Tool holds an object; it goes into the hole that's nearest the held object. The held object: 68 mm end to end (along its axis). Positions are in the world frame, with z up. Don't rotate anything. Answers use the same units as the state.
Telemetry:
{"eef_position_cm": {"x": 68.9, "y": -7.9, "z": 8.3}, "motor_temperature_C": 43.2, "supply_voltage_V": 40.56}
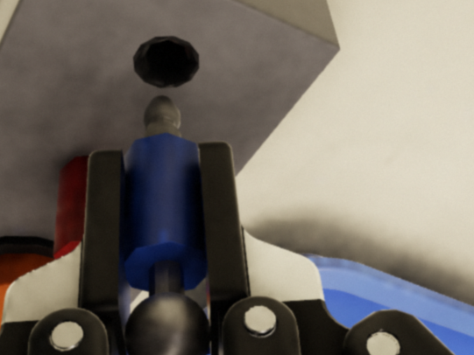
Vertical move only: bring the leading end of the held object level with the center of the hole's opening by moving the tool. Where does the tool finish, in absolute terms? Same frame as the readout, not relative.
{"x": 68.9, "y": -7.9, "z": 7.2}
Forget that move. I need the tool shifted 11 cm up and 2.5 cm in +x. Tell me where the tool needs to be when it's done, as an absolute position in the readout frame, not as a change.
{"x": 71.4, "y": -7.9, "z": 19.3}
